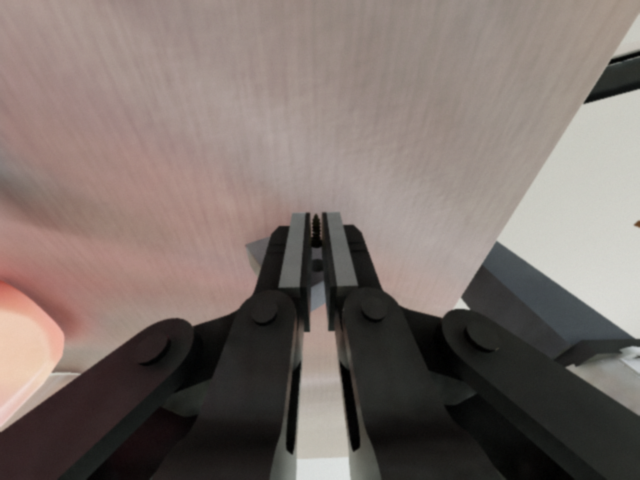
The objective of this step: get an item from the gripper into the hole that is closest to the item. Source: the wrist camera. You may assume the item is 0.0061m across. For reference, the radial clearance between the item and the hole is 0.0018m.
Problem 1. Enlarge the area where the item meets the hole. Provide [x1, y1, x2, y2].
[250, 170, 380, 300]
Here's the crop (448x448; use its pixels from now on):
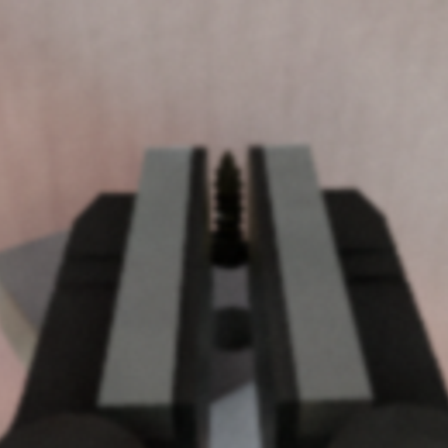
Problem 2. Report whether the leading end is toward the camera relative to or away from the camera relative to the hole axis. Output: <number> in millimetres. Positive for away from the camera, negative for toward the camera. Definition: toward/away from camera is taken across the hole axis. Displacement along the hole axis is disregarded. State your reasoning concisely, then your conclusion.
Leading end at (229, 260), hole at (231, 328)
Gap along the axis ≈ 15.9 mm
Pushed straight in, it lands at (230, 354)
Its miss has a component of 26.0 px toward the camera
Scale that way ≈ 4.82 px/mm
Offset = 26.0 / 4.82 = 5.4 mm
Answer: -5.4
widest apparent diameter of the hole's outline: 68 px
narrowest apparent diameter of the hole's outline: 45 px
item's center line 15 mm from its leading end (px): (227, 147)
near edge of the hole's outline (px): (231, 352)
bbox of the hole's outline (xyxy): [197, 306, 265, 351]
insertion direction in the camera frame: [0.00, 0.83, 0.56]
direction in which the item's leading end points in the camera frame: [0.01, 0.86, 0.51]
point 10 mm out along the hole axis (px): (231, 272)
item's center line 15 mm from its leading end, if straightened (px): (229, 150)
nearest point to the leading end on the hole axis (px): (231, 236)
